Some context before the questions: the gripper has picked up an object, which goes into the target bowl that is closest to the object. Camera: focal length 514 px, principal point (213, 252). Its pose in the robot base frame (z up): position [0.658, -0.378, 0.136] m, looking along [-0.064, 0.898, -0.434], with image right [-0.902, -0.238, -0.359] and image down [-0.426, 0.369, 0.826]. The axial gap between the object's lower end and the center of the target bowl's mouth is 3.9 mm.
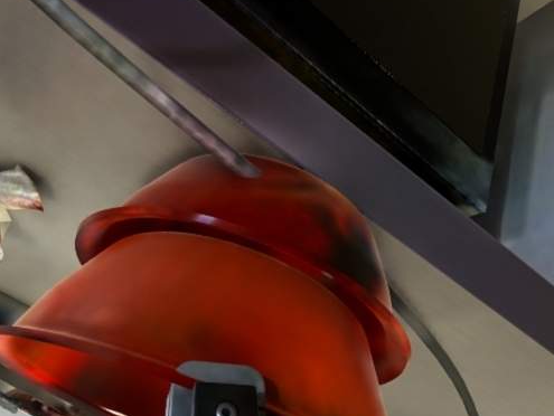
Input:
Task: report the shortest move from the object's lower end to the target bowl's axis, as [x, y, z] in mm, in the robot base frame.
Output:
[-5.0, 27.6, 0.0]

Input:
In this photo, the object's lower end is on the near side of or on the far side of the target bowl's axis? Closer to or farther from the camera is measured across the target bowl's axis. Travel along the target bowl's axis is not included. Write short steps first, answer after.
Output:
Leading end at (233, 301), target bowl at (230, 315)
Gap along the axis ≈ 3.9 mm
Pushed straight in, it lands at (237, 293)
Its miss has a component of 23.3 px to the near side
Scale that way ≈ 0.83 px/mm
Offset = 23.3 / 0.83 = 28.1 mm
So: near side

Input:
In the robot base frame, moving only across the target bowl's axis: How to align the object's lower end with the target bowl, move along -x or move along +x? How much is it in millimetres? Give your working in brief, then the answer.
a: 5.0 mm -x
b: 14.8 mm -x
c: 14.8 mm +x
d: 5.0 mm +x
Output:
Move right ≈ 0.8 mm, along [-0.99, -0.15, 0.00]
Move to the far side ≈ 28.1 mm, along [-0.15, 0.99, 0.00]
x: 0.8 × -0.99 + 28.1 × -0.15 = -5.0 mm
So: a

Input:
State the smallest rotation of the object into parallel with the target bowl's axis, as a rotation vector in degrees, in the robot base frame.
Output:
[0, 1, 0]

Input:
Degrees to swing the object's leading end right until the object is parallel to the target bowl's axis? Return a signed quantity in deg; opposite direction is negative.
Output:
+1

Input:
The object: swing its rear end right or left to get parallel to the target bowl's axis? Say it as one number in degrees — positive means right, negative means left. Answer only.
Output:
-1
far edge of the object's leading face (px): (220, 337)
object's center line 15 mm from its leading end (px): (221, 334)
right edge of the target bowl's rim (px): (385, 378)
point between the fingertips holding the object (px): (214, 375)
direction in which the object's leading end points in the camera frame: [0.34, -0.83, 0.44]
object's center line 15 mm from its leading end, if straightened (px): (221, 334)
